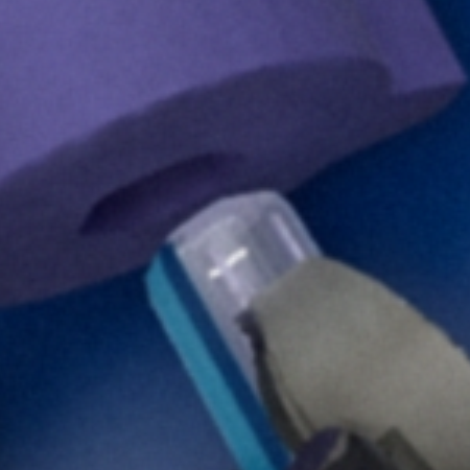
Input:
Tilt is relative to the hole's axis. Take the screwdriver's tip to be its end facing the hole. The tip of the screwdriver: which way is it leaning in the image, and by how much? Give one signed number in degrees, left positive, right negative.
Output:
8°
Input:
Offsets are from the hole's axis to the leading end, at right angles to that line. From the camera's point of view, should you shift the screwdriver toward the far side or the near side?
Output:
The near side
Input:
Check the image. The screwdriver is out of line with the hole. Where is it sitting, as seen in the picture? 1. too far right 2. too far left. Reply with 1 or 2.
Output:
1
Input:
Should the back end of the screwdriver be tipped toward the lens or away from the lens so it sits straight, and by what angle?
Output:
Away from the lens, 3°
